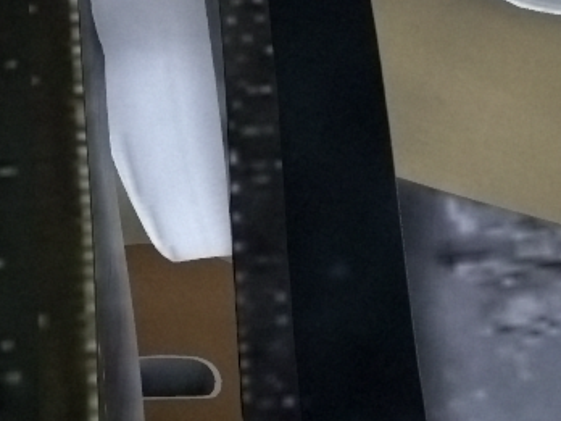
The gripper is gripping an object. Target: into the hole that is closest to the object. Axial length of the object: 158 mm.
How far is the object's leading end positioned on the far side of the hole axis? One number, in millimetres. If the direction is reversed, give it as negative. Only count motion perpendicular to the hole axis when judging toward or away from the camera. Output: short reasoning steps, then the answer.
Leading end at (206, 251), hole at (160, 377)
Gap along the axis ≈ 19.6 mm
Pushed straight in, it lands at (181, 357)
Its miss has a component of 24.1 px away from the camera
Scale that way ≈ 8.31 px/mm
Offset = 24.1 / 8.31 = 2.9 mm
Answer: 2.9

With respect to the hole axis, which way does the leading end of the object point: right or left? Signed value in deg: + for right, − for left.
8

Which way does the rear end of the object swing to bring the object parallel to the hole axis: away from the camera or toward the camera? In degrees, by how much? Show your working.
Leading end at (206, 251)
30 mm back along its center line: (177, 134)
If it were straight, that would be at (256, 37)
The difference has a component of 94.4 px toward the camera
At about 9.39 px/mm, that's 94.4 / 9.39 = 10.1 mm
Its rear end leans asin(10.1 / 30) = 20° that way, so its leading end points away from the camera
Answer: Away, 20°

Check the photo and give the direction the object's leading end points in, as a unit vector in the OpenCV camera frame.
[0.10, 0.43, 0.90]

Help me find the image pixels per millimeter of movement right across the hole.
9.5

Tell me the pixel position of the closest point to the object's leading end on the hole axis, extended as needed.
(183, 271)

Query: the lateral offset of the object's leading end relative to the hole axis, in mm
3.4 mm
